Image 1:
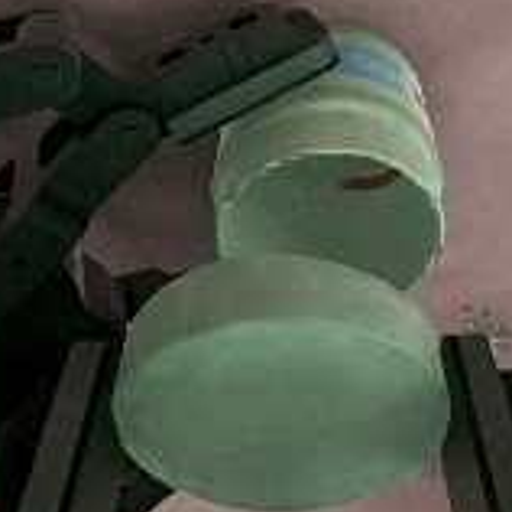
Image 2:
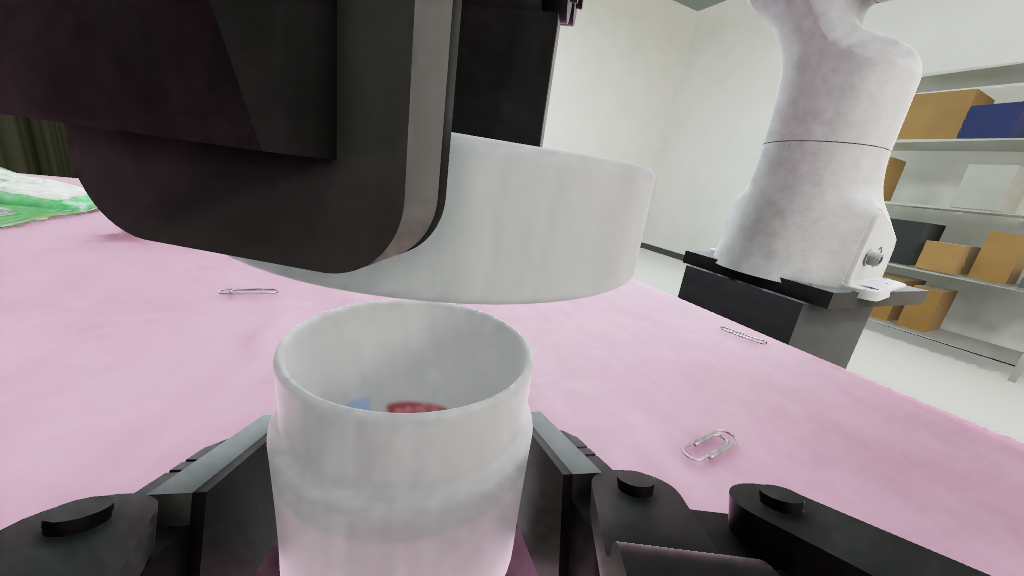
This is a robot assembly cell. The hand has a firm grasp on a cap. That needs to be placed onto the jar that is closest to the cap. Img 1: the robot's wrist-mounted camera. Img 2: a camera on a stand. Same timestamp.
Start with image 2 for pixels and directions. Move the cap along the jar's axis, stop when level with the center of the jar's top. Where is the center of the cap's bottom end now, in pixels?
(433, 369)
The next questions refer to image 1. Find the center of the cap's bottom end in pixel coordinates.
(282, 358)
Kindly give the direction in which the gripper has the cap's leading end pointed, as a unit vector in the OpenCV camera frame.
[-0.02, -0.56, 0.83]
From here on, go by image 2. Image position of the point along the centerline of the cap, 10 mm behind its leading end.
(449, 170)
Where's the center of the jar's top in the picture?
(413, 340)
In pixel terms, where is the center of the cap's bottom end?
(442, 240)
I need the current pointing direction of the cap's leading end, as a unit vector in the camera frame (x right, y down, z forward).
[-0.14, 0.95, 0.28]
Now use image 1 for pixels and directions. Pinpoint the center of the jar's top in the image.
(327, 240)
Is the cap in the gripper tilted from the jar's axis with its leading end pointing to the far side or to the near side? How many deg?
0°
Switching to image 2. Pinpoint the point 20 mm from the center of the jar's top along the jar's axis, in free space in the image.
(419, 235)
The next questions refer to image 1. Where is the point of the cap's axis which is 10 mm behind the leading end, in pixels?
(280, 411)
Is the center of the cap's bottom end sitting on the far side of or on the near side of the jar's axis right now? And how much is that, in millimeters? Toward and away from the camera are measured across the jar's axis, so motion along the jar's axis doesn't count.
7.3 mm to the far side
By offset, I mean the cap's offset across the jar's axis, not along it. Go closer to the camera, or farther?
Closer.
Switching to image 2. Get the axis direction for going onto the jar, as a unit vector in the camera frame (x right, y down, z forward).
[-0.13, 0.95, 0.29]
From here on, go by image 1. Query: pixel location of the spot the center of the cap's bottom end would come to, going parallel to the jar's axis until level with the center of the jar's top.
(285, 266)
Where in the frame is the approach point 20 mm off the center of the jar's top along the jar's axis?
(330, 324)
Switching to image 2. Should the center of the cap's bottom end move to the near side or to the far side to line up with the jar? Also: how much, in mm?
10.6 mm to the far side
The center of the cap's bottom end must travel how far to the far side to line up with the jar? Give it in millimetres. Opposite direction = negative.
+10.6
